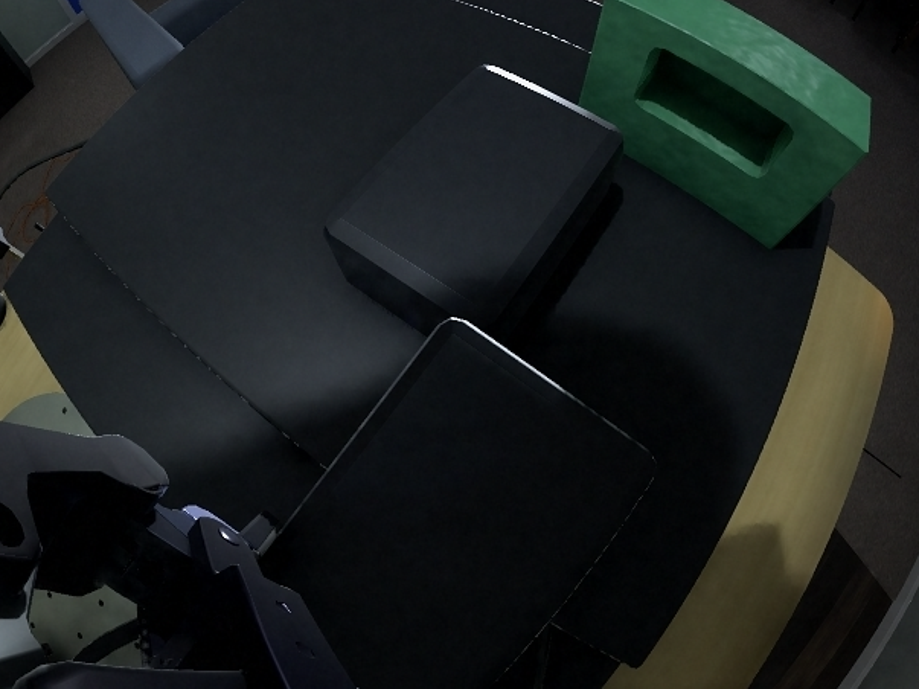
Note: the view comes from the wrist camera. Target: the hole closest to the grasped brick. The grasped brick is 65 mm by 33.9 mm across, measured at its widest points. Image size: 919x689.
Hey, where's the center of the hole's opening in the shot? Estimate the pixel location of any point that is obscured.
(711, 113)
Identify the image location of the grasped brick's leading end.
(551, 392)
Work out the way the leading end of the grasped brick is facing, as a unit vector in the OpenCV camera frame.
[0.60, -0.78, 0.16]
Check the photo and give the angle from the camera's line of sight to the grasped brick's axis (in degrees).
79 deg
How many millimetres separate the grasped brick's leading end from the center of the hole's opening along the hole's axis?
135 mm
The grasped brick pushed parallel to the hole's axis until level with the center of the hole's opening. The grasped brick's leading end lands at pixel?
(715, 107)
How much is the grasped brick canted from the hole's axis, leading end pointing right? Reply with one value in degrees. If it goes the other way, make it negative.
1
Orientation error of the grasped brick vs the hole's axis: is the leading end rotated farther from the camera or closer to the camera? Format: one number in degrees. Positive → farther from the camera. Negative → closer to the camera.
-5
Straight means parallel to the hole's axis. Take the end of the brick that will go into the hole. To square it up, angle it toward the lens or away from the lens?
Away from the lens
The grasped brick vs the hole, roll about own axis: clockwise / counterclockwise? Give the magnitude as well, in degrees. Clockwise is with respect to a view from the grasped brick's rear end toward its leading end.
clockwise, 1 deg
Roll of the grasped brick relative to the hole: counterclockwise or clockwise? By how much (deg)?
clockwise, 1 deg
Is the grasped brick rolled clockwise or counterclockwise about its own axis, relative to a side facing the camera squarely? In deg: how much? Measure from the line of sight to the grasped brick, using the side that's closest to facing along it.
clockwise, 3 deg
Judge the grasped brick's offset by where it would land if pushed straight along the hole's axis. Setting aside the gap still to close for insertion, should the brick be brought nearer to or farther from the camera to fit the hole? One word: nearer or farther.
farther
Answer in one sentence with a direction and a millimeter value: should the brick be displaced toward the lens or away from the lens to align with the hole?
It should be displaced 4 mm away from the lens.
